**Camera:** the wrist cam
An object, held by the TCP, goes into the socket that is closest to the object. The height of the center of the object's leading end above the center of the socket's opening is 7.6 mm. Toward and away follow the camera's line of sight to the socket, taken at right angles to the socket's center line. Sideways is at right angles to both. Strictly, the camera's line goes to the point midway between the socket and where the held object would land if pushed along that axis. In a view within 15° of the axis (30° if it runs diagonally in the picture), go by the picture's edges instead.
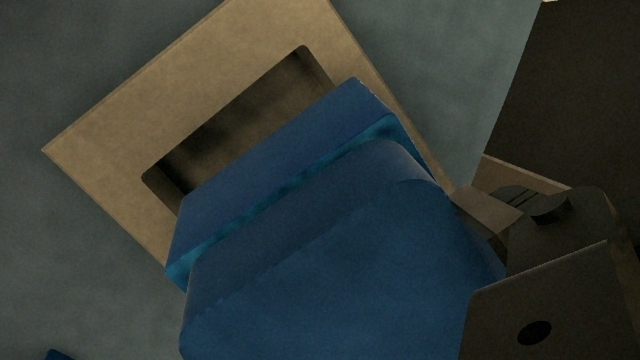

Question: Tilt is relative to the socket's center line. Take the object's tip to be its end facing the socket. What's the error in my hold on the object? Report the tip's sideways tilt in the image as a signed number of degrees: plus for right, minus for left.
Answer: 7°

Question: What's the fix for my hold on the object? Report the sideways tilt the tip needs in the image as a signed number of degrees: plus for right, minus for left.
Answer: -7°

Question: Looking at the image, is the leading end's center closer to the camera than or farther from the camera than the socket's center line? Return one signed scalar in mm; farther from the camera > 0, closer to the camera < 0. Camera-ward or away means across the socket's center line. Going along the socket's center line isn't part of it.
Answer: 12

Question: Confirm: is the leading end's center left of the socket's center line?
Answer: no

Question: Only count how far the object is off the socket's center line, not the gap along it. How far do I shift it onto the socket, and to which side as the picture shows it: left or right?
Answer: 6 mm to the left

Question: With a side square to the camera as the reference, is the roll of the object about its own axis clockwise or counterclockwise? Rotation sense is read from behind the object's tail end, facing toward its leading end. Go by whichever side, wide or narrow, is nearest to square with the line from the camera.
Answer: counterclockwise

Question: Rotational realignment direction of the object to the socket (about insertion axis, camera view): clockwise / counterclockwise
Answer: counterclockwise

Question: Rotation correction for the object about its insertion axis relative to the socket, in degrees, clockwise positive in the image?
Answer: -2

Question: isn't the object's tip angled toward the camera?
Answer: yes

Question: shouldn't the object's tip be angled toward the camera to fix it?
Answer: no
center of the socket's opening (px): (286, 187)
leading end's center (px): (325, 214)
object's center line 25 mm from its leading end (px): (340, 257)
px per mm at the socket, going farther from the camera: 2.9
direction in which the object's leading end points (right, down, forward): [-0.15, -0.40, 0.90]
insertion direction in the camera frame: [-0.22, -0.26, 0.94]
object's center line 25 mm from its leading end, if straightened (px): (346, 245)
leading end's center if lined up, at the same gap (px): (290, 194)
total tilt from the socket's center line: 9°
